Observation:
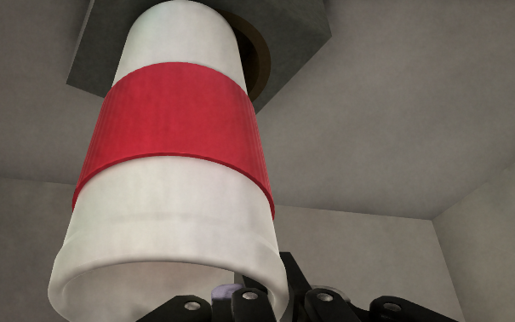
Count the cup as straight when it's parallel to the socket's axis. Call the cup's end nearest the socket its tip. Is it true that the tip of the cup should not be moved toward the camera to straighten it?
No

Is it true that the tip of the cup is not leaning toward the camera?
Yes

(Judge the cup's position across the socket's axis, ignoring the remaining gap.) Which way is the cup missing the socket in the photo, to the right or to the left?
It's missing it to the left.

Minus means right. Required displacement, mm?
-11.8 mm

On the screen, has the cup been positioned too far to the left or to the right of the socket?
It has been positioned too far to the left.

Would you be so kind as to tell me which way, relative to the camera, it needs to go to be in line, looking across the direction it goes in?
Away from the camera

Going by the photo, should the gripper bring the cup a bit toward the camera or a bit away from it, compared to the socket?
A bit away from the camera, 16.3 mm.
